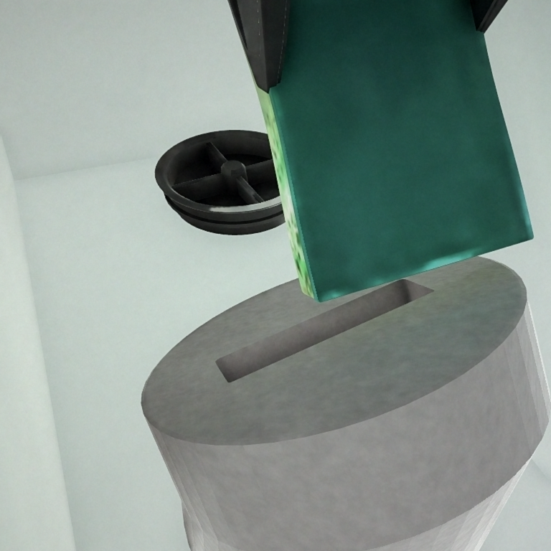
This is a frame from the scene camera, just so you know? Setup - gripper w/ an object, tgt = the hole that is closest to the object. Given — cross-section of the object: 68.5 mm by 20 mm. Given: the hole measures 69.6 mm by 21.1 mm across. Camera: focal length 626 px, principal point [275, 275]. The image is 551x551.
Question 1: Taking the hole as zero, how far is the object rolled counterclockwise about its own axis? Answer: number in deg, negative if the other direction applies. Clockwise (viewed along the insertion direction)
-4
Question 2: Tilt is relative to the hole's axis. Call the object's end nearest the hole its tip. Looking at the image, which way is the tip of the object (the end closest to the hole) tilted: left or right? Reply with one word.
left
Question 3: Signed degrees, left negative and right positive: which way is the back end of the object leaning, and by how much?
+3°
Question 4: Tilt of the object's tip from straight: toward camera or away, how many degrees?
Toward, 9°
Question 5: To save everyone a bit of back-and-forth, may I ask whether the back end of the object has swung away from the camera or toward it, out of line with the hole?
Away
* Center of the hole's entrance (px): [323, 326]
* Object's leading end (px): [416, 268]
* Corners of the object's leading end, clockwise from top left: [302, 296], [499, 237], [535, 239], [318, 304]
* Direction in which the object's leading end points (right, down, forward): [0.26, 0.96, 0.13]
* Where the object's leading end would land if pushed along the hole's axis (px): [424, 296]
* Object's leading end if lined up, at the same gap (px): [314, 298]
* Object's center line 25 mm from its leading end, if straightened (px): [394, 190]
